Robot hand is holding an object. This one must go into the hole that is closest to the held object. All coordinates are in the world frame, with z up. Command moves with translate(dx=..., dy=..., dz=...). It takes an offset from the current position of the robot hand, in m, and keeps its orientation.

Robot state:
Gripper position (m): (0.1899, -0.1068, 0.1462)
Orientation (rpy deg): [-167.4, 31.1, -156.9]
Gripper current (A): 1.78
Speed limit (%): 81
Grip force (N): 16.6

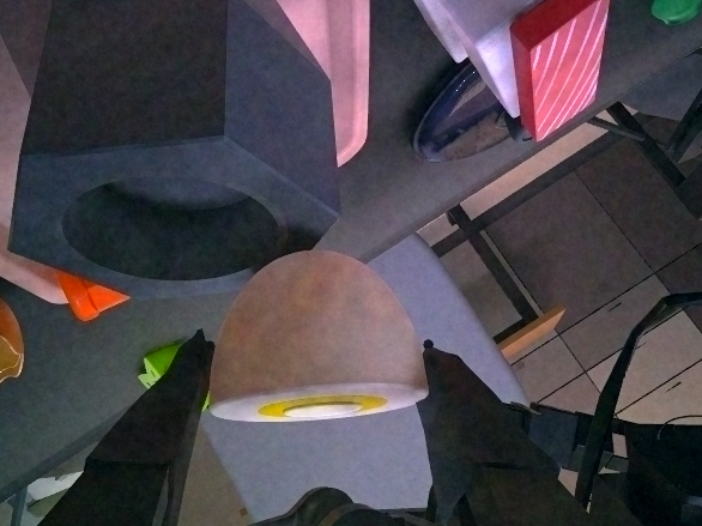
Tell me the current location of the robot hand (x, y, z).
(0.1899, -0.1068, 0.1462)

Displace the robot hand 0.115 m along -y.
translate(dx=0.0000, dy=-0.1150, dz=0.0000)

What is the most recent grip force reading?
16.6 N
